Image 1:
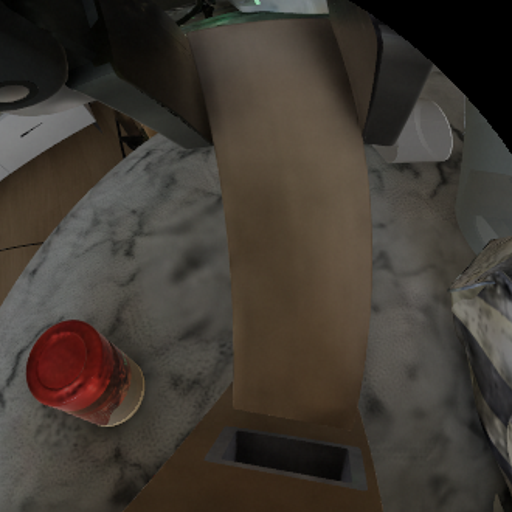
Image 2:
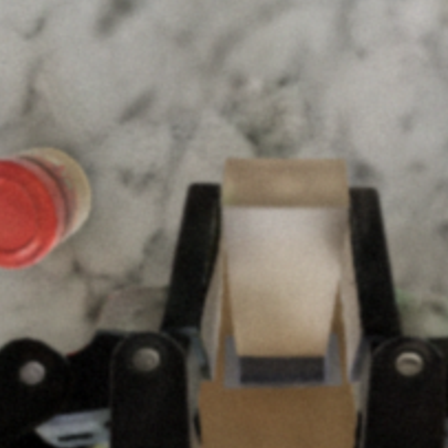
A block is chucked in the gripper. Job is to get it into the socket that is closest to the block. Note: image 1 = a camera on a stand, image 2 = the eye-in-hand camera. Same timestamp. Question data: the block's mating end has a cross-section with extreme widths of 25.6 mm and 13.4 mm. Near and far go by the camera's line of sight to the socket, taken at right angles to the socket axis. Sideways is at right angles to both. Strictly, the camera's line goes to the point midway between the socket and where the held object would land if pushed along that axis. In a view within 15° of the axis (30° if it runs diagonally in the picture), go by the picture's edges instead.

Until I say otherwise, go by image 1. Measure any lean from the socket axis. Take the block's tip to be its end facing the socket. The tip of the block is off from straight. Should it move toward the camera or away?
toward
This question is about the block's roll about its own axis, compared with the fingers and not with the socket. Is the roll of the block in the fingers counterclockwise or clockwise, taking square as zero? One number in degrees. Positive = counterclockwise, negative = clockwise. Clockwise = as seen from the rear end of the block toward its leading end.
1
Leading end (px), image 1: [295, 405]
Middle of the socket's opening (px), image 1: [289, 453]
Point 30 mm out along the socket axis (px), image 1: [300, 311]
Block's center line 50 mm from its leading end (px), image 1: [290, 154]
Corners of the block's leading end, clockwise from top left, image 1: [245, 384], [350, 402], [352, 432], [231, 409]
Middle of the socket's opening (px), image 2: [282, 361]
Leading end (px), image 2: [281, 337]
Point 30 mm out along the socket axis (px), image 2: [281, 307]
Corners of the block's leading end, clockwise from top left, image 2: [238, 317], [324, 317], [325, 356], [236, 356]
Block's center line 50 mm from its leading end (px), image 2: [283, 249]
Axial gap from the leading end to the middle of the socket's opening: 10.0 mm
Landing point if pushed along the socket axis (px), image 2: [281, 353]
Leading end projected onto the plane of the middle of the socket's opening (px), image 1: [290, 448]
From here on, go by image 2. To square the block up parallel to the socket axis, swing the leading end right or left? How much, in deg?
Right, 1°
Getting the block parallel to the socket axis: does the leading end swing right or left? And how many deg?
Right, 1°
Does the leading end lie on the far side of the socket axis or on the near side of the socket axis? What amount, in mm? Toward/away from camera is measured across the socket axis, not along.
Far side, 2.7 mm
